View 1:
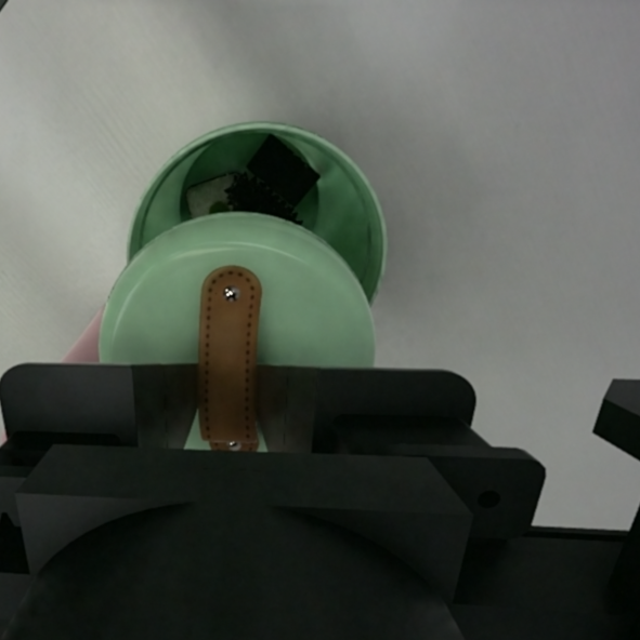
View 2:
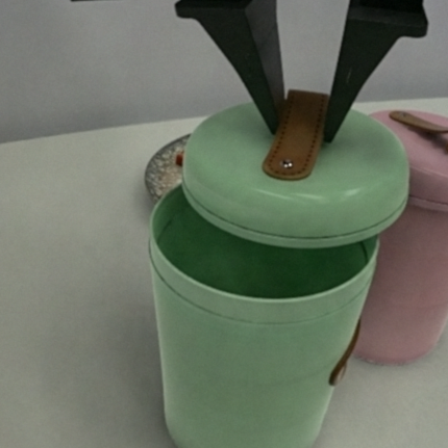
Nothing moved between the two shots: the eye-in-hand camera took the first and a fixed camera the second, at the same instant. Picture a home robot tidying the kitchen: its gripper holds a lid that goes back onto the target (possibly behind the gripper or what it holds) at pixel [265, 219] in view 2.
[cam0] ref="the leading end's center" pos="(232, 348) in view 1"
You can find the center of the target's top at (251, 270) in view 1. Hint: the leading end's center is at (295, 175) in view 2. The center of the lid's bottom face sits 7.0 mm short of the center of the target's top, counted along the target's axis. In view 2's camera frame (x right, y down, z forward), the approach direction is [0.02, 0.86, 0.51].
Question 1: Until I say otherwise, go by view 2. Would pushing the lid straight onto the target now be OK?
No. Tilt the lid's back end 2.4° further from the camera, pivoting on its leading end. Shift the lid 0.0121 m to the left and 0.0311 m nearer to the camera. Then guide it straight on.
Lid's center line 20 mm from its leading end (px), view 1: (232, 371)
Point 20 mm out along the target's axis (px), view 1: (252, 287)
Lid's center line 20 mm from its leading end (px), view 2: (298, 139)
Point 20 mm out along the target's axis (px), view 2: (268, 180)
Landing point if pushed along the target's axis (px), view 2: (294, 187)
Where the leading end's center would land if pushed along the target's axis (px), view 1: (233, 340)
